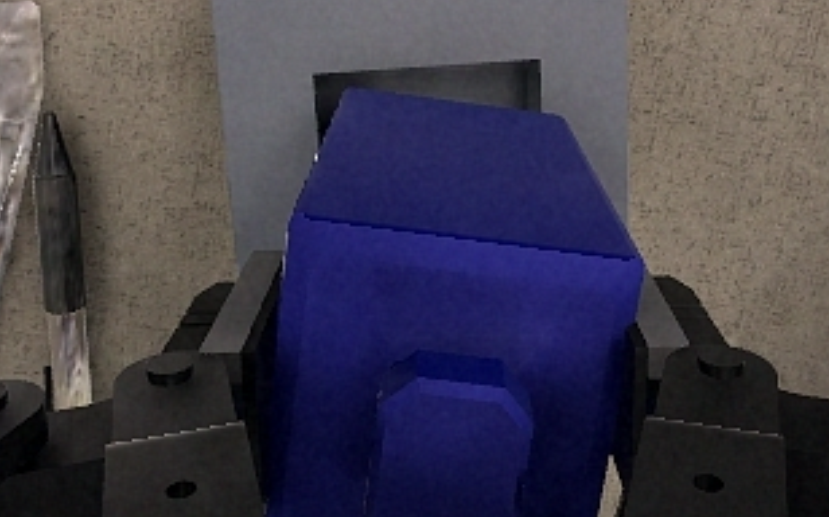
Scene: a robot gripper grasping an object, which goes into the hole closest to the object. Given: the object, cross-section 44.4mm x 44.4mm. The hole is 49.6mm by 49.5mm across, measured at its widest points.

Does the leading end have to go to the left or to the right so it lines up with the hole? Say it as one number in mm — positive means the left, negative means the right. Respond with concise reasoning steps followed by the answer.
Leading end at (440, 206), hole at (433, 176)
Gap along the axis ≈ 17.6 mm
Pushed straight in, it lands at (431, 180)
Its miss has a component of 3.4 px to the left
Scale that way ≈ 4.56 px/mm
Offset = 3.4 / 4.56 = 0.7 mm
Answer: -0.7
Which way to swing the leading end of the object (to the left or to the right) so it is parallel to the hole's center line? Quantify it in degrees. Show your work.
Leading end at (440, 206)
50 mm back along its center line: (442, 310)
If it were straight, that would be at (477, 309)
The difference has a component of 32.6 px to the left
At about 6.53 px/mm, that's 32.6 / 6.53 = 5.0 mm
Its tail end leans asin(5.0 / 50) = 6° that way, so its leading end points to the right
Answer: 6° left
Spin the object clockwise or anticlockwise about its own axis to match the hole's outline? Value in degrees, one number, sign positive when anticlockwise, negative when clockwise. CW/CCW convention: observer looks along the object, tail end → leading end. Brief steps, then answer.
Across its leading end, its midline runs from (331, 192) to (548, 220)
Matched to the hole, that would run from (330, 211) to (549, 200)
So it's rolled about 11° clockwise
Answer: +11
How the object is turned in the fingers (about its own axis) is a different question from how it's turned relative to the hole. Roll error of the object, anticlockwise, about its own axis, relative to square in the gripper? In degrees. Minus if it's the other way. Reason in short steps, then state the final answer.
Across its leading end, its midline runs from (331, 192) to (548, 220)
Square in the fingers, that would run from (330, 208) to (549, 204)
So it's rolled about 9° clockwise
Answer: -9
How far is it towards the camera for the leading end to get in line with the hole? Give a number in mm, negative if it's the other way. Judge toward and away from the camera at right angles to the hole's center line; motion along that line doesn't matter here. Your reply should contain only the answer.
+0.8
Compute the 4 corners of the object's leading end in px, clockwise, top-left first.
(344, 85), (566, 114), (531, 321), (318, 294)
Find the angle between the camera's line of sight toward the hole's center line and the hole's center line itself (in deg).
18
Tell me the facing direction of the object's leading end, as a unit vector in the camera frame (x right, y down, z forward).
[-0.01, -0.20, 0.98]
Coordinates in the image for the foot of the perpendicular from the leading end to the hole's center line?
(442, 201)
